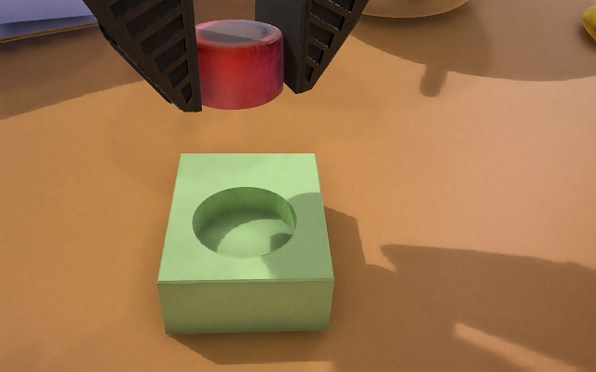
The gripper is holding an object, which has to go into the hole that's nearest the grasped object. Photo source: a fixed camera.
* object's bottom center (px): [235, 91]
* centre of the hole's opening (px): [244, 219]
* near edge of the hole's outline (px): [246, 257]
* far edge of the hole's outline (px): [243, 186]
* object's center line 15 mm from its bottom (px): [231, 32]
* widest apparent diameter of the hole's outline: 105 px
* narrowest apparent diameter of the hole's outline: 70 px
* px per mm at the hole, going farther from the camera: 2.5
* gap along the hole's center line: 31.4 mm
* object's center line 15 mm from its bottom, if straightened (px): [233, 35]
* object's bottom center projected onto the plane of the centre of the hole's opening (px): [238, 187]
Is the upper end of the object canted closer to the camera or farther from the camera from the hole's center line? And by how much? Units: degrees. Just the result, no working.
farther, 6°
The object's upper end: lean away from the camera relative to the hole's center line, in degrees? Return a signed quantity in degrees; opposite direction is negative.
6
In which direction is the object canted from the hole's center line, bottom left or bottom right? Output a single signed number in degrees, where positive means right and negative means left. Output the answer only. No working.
1
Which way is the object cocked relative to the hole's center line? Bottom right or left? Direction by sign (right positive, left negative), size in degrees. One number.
1
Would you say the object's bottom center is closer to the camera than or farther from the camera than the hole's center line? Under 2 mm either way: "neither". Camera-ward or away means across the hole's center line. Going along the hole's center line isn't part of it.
farther
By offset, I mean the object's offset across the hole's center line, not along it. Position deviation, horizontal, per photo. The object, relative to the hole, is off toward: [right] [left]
Left
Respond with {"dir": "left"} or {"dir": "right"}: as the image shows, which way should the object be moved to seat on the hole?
{"dir": "right"}
